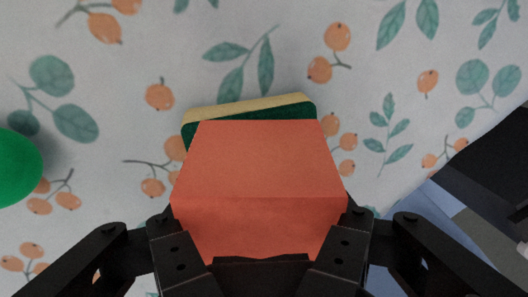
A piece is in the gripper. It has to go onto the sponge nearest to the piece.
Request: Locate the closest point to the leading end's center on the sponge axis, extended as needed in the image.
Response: (260, 175)

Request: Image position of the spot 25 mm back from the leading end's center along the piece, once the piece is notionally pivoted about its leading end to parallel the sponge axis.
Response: (265, 184)

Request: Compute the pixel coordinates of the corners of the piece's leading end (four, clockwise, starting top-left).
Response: (199, 119), (319, 117), (309, 201), (212, 203)

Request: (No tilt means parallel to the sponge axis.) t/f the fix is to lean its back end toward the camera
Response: true

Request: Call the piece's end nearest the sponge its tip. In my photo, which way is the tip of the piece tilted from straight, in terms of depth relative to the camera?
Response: Toward the camera

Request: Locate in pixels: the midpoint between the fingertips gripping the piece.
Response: (260, 196)

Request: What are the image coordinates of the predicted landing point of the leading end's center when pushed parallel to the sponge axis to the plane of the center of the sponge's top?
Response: (255, 143)

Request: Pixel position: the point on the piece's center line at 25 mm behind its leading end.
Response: (261, 190)

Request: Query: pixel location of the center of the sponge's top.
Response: (255, 153)

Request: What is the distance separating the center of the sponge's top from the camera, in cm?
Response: 21.3 cm

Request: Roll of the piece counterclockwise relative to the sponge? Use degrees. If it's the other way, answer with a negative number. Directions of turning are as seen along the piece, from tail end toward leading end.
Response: -8

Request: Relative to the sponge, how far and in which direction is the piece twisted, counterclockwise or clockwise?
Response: It's twisted 8° clockwise.

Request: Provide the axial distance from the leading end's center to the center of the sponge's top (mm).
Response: 36.1

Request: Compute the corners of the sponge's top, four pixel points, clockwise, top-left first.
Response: (177, 126), (316, 100), (321, 175), (200, 200)

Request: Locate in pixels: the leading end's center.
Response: (260, 164)

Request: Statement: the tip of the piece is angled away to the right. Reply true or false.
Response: true

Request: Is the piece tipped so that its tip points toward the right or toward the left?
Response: Its tip points toward the right.

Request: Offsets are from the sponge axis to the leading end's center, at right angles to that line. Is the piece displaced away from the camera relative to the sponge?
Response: No

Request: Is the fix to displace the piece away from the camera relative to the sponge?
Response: Yes

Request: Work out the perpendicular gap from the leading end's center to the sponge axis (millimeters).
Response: 8.4
